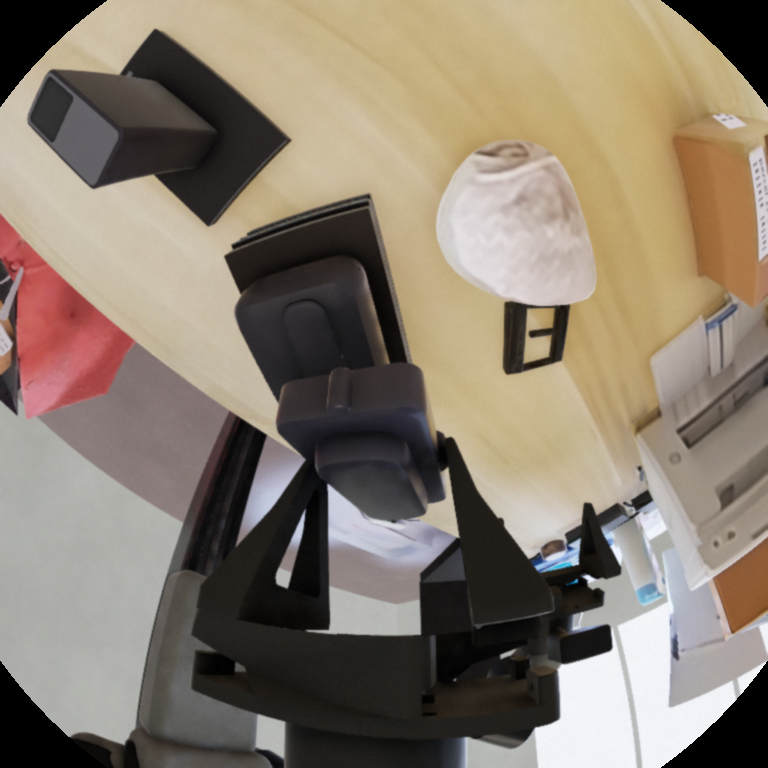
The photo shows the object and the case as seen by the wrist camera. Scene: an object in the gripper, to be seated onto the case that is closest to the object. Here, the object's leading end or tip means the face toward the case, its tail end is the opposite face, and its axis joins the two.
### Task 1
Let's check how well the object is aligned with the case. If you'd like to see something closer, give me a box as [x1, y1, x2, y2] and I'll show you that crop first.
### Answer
[160, 140, 560, 540]
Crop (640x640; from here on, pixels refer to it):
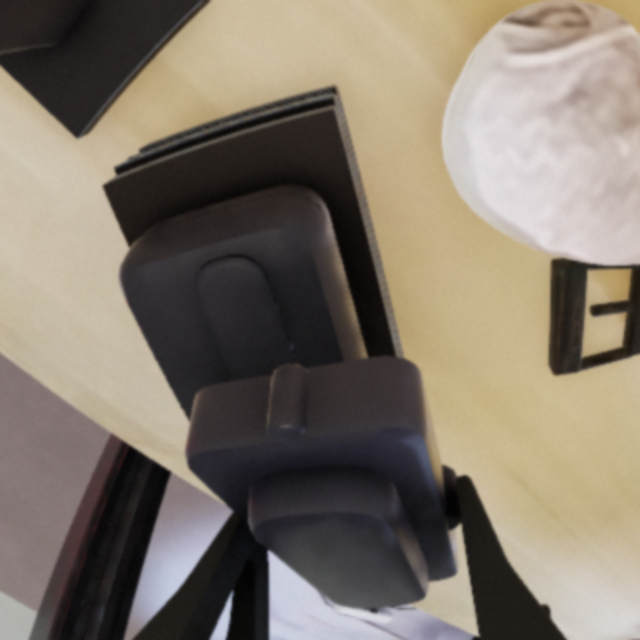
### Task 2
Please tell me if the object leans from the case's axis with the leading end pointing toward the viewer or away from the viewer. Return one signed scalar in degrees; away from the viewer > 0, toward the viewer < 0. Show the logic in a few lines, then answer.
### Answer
Leading end at (354, 485)
20 mm back along its center line: (355, 554)
If it were straight, that would be at (354, 545)
The difference has a component of 11.5 px away from the viewer
At about 2.25 px/mm, that's 11.5 / 2.25 = 5.1 mm
Its tail end leans asin(5.1 / 20) = 15° that way, so its leading end points toward the viewer
Answer: -15
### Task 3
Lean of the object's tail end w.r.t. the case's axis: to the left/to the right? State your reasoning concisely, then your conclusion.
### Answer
Leading end at (354, 485)
20 mm back along its center line: (355, 554)
If it were straight, that would be at (354, 545)
The difference has a component of 3.0 px to the right
At about 3.97 px/mm, that's 3.0 / 3.97 = 0.8 mm
Its tail end leans asin(0.8 / 20) = 2° that way, so its leading end points to the left
Answer: Right
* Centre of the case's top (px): (270, 391)
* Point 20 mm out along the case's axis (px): (263, 432)
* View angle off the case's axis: 39°
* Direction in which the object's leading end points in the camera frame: [-0.02, -0.80, 0.60]
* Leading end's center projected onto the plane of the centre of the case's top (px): (353, 391)
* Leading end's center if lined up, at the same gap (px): (254, 484)
